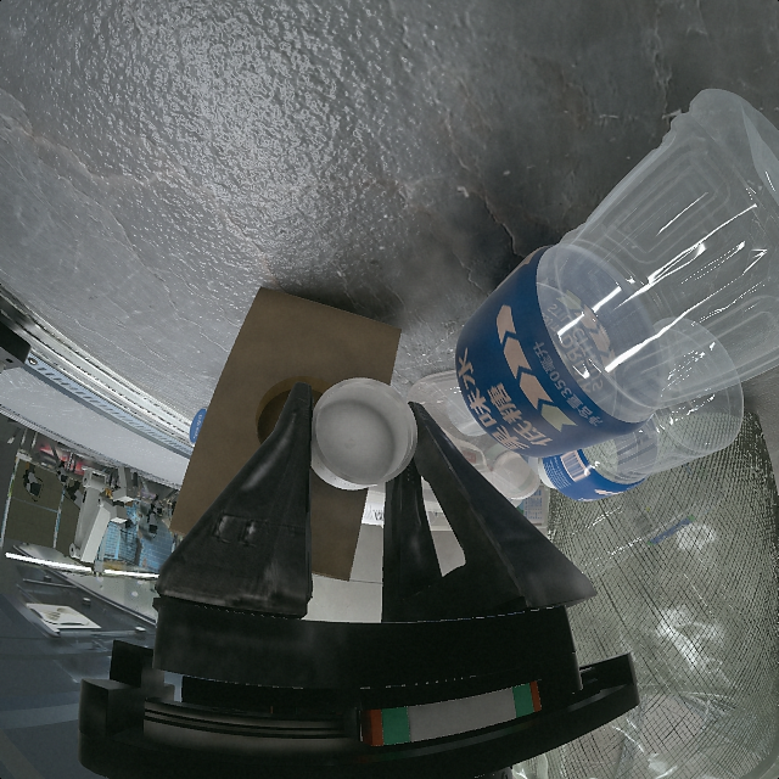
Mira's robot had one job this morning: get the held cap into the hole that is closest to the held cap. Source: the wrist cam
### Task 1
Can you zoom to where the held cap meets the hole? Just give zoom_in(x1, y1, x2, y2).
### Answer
zoom_in(170, 280, 510, 620)
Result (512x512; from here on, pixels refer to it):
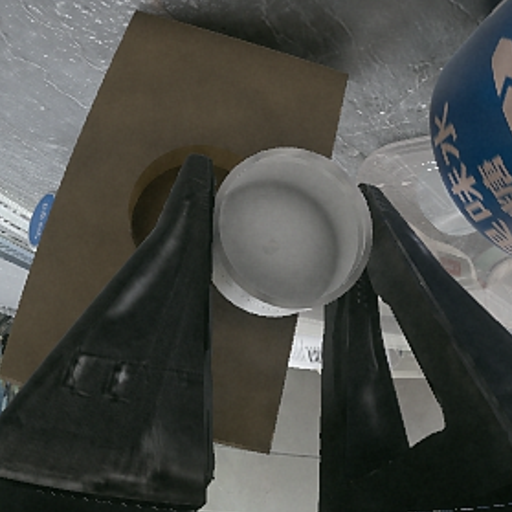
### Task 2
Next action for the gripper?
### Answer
Tilt the held cap's back end 3° left, pivoting on its leading end. Shift the held cap 17.2 mm left and 5.6 mm to the far side. Then push it straight in.
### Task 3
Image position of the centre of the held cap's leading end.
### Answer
(271, 247)
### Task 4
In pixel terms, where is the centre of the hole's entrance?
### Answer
(202, 213)
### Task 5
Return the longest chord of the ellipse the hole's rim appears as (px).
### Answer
149 px
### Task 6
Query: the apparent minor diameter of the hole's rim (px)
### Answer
141 px
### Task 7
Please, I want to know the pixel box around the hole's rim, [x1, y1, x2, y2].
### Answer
[127, 144, 275, 287]
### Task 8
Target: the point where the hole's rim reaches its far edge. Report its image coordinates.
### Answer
(231, 151)
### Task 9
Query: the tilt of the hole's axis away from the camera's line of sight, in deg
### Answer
18°
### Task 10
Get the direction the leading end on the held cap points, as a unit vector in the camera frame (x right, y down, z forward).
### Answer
[-0.31, 0.33, 0.89]
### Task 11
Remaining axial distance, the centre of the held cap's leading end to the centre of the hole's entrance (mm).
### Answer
14.4 mm
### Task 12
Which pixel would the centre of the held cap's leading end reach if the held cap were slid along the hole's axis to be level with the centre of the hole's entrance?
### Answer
(260, 262)
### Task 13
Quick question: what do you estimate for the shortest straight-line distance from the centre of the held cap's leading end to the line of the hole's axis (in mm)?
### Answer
18.1 mm
